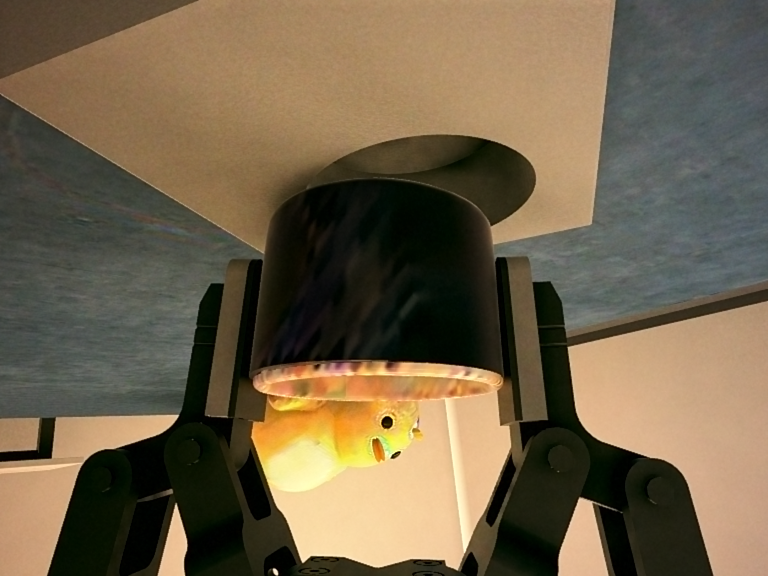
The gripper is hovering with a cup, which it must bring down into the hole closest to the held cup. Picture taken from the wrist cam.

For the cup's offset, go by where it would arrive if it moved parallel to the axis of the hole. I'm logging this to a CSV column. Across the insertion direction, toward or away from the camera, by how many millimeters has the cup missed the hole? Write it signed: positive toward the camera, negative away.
-1.7
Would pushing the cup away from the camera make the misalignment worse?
Yes
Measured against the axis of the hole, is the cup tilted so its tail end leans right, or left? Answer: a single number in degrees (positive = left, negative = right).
6
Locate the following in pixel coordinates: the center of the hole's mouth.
(417, 202)
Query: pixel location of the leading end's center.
(378, 225)
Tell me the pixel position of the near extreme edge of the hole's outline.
(416, 135)
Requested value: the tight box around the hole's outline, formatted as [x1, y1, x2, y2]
[302, 134, 535, 247]
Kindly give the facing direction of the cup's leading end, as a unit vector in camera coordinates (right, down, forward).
[0.02, -0.95, 0.30]
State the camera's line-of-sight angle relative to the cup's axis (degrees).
65
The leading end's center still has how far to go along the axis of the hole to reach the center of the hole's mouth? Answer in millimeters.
4.2 mm
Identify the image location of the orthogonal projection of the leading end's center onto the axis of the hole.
(419, 217)
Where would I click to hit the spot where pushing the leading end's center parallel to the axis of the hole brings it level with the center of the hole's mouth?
(376, 210)
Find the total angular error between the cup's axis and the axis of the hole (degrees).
6
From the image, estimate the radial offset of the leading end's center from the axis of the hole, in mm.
10.8
